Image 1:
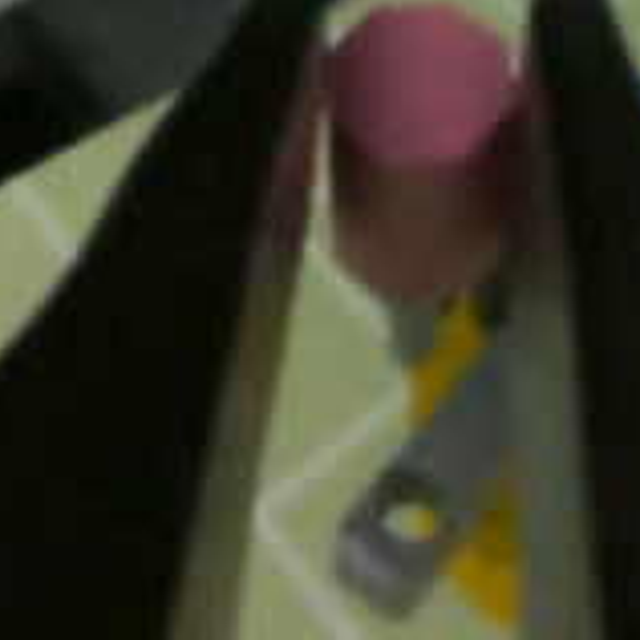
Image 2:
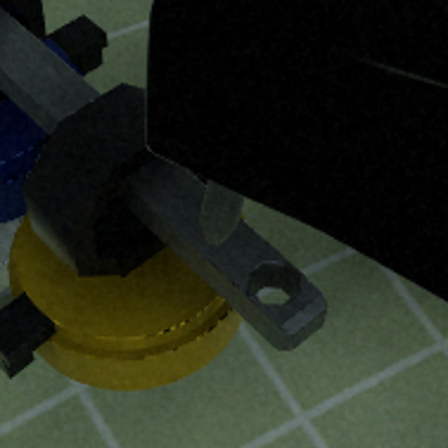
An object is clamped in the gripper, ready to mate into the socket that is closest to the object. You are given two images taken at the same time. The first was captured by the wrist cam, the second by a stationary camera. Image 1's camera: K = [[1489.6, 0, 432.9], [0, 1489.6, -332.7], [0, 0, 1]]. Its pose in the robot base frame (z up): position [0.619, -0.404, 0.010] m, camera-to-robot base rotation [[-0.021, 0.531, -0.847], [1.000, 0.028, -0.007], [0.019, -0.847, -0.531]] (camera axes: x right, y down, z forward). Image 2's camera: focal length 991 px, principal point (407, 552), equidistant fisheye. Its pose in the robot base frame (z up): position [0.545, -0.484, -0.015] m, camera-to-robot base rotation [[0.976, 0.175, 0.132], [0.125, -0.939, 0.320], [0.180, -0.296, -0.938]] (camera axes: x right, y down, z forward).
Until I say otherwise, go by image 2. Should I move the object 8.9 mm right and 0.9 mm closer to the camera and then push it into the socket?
Not yet. Tilt the object's tail end 7 degrees left, pivoting on its lower end. Then make that move, and slide it straight in.
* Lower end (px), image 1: (412, 363)
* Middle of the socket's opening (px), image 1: (412, 502)
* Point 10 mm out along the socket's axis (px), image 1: (413, 445)
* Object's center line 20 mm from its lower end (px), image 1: (414, 259)
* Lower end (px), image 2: (214, 239)
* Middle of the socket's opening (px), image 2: (273, 283)
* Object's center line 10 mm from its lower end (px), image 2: (224, 197)
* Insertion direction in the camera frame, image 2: [-0.18, 0.30, 0.94]
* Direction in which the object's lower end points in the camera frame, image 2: [-0.30, 0.28, 0.91]
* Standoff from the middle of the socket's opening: 9.1 mm
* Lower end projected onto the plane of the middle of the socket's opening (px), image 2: (213, 275)
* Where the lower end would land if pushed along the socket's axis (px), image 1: (411, 416)
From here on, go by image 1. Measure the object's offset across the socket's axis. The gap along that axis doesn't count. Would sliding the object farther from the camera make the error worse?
Yes
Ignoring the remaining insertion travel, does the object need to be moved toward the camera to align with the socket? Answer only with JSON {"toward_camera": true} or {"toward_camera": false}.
{"toward_camera": true}
